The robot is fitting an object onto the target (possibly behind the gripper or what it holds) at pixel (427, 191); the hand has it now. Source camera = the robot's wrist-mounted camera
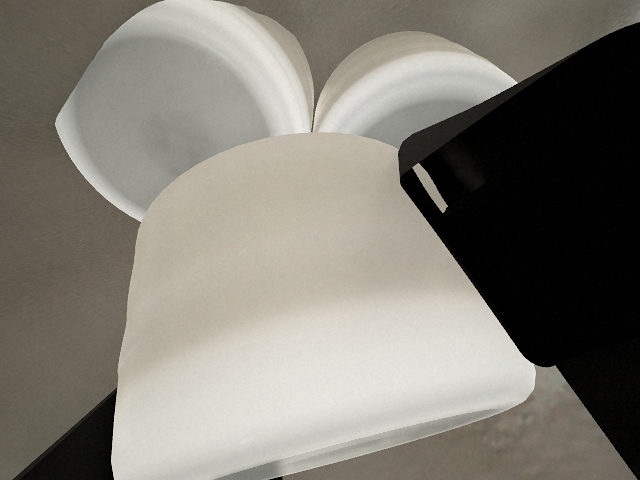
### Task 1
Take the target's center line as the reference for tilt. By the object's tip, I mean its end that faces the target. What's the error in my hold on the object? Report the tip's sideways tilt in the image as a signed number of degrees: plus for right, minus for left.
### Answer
-9°

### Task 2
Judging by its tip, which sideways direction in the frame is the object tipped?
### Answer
Left

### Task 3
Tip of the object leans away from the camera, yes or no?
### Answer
No

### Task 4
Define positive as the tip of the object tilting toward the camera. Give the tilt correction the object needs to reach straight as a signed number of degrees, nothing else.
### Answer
-18

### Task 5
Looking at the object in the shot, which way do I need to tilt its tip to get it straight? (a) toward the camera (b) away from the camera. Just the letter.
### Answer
b

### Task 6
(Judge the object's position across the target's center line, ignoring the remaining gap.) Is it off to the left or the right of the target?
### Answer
left

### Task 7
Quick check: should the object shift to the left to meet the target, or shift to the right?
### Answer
It should shift to the right.
